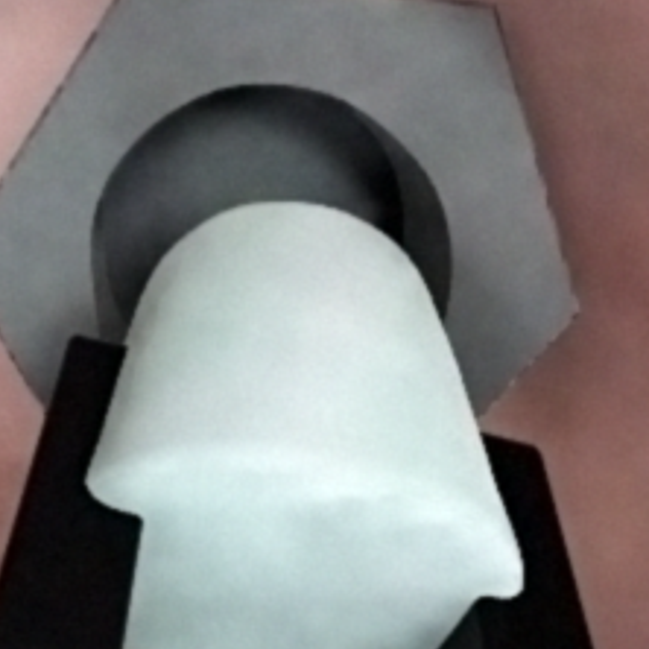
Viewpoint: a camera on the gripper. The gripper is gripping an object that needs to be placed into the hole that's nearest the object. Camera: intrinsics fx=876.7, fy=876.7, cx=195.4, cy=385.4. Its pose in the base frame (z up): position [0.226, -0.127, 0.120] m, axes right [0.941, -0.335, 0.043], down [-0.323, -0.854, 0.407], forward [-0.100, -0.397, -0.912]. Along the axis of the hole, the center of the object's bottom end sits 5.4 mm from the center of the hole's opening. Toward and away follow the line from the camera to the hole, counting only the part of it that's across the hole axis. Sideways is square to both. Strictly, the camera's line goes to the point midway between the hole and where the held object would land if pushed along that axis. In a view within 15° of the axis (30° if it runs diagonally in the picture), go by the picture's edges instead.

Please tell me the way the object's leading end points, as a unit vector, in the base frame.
[0.21, 0.23, -0.95]
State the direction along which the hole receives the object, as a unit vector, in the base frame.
[0.00, 0.00, -1.00]
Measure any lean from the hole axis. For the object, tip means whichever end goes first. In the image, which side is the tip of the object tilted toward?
Right
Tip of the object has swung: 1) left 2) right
2
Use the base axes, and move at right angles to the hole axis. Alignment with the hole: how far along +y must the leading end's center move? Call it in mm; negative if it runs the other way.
2.9
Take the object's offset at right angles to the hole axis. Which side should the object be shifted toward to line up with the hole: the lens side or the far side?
the lens side
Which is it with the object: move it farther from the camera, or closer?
Move it closer to the camera, 2.8 mm.
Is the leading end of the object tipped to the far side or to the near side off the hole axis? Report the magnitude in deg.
near side, 13°
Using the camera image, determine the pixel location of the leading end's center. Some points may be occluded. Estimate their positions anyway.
(285, 336)
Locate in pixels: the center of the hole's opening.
(275, 286)
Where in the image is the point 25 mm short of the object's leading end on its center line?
(283, 561)
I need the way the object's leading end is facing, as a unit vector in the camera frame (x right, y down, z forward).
[0.08, -0.65, 0.76]
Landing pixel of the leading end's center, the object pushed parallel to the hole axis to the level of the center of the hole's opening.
(278, 315)
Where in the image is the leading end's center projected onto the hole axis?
(283, 304)
